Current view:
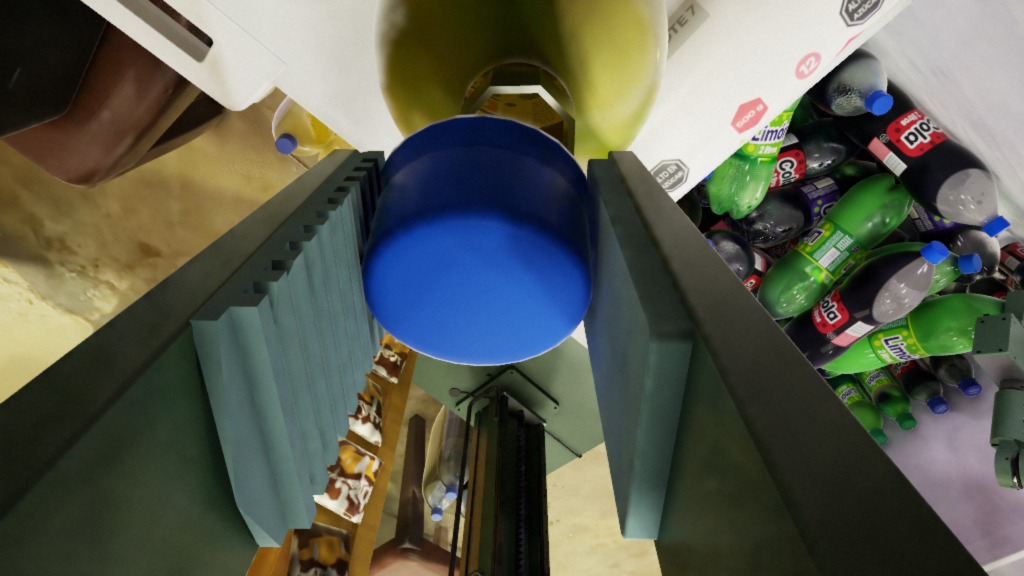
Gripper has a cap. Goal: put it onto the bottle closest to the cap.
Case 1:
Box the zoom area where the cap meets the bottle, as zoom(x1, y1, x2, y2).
zoom(290, 0, 740, 450)
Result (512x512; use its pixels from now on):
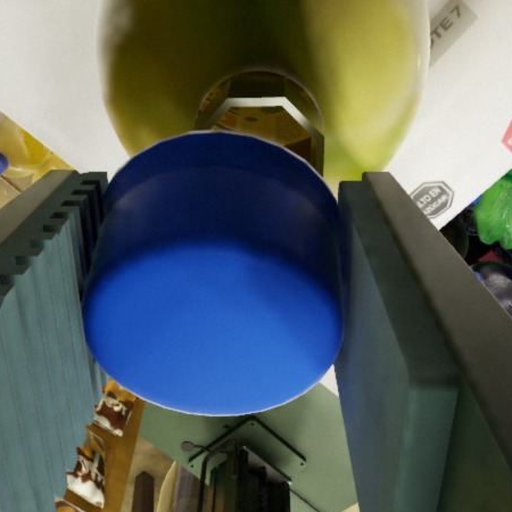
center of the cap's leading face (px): (220, 239)
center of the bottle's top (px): (256, 165)
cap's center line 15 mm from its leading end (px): (213, 322)
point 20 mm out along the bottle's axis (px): (254, 210)
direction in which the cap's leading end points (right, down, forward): [0.02, -0.73, 0.69]
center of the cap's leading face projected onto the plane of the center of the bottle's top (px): (232, 150)
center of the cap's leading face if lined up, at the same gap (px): (252, 258)
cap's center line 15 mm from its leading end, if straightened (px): (212, 298)

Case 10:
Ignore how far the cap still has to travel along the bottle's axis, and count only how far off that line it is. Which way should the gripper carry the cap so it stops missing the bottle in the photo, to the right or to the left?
It should carry it to the right.

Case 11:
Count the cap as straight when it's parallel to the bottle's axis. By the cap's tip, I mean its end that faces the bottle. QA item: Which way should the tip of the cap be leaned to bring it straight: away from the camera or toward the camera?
The tip should be leaned 13° away from the camera.

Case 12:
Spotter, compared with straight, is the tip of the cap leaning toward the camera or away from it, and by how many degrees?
Toward the camera, 13°

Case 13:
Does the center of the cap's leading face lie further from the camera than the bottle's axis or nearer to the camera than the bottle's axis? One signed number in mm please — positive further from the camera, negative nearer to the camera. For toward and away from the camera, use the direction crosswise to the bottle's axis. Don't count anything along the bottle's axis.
-2.3

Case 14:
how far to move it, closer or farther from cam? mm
farther, 2.3 mm
